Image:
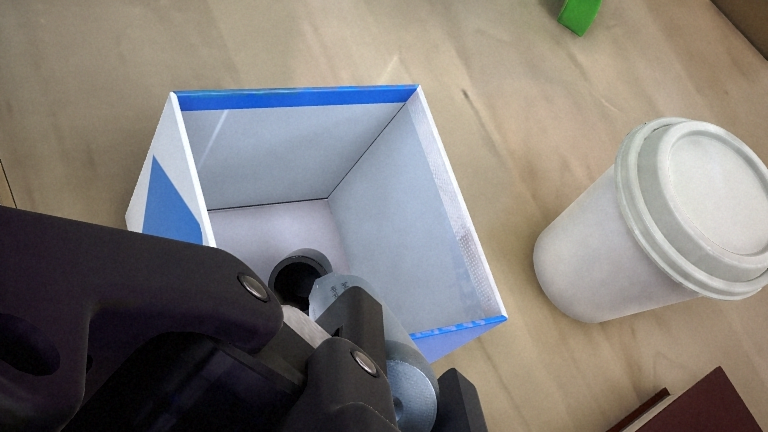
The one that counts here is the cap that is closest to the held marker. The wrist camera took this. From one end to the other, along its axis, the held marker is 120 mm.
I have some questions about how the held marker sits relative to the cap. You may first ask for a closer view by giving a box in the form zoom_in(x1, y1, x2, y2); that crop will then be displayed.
zoom_in(230, 180, 450, 400)
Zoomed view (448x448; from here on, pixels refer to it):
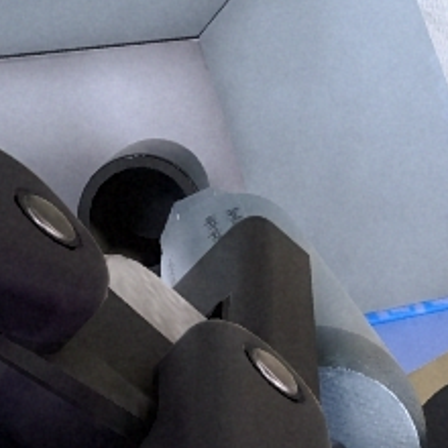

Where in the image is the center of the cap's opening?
(140, 217)

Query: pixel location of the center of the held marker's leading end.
(212, 238)

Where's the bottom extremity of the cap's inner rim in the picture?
(140, 268)

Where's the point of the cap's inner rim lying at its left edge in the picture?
(88, 217)

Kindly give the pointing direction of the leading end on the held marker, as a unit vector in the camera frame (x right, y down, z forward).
[-0.13, -0.07, 0.99]

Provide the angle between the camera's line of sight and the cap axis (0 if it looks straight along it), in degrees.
10

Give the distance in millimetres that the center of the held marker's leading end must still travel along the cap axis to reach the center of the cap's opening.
Hard to tell from nearly end-on: roughly 15 to 45 mm. A side view would help.

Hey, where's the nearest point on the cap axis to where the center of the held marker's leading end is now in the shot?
(123, 245)

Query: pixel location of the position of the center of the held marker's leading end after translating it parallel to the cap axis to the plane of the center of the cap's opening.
(220, 211)

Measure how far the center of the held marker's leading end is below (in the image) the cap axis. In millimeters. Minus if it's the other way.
-1

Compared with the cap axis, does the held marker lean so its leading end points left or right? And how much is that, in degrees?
Hard to tell from this view: somewhere between 29° left and 2° right. I'd look again from closer, or from another side.

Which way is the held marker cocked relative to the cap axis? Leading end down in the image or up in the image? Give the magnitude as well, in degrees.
Hard to tell from this view: somewhere between 14° up and 17° down. A closer look or another angle would help.

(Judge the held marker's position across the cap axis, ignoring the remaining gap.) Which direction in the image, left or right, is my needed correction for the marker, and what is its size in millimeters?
Left, 14 mm
